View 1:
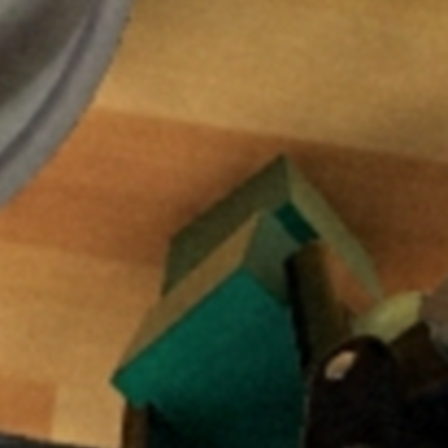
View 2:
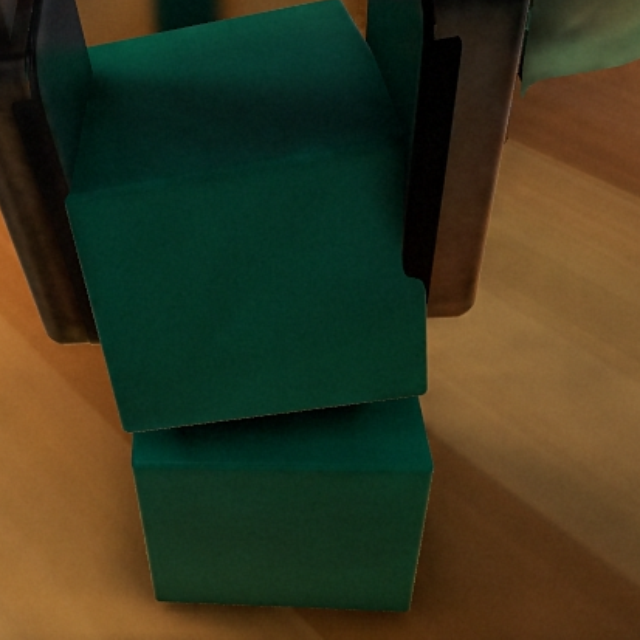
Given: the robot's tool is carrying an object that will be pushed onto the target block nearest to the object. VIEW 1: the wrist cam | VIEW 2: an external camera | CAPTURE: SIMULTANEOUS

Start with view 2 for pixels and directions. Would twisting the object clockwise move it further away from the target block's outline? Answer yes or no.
No

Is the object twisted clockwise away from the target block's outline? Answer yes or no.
No

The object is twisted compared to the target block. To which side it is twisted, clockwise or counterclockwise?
Counterclockwise

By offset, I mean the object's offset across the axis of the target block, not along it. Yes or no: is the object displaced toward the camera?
No

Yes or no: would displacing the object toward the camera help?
Yes

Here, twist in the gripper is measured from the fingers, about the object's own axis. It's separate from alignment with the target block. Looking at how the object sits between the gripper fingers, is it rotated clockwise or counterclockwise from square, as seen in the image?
Counterclockwise

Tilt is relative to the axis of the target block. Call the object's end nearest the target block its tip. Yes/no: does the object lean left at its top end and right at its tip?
yes

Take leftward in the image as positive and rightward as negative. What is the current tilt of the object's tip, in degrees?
-5°

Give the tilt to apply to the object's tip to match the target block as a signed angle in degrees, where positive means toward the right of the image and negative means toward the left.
-5°

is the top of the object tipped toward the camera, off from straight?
no

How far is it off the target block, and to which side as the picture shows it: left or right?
2.0 mm to the left

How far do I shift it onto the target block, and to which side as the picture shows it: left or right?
2.0 mm to the right

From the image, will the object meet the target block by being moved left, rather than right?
No
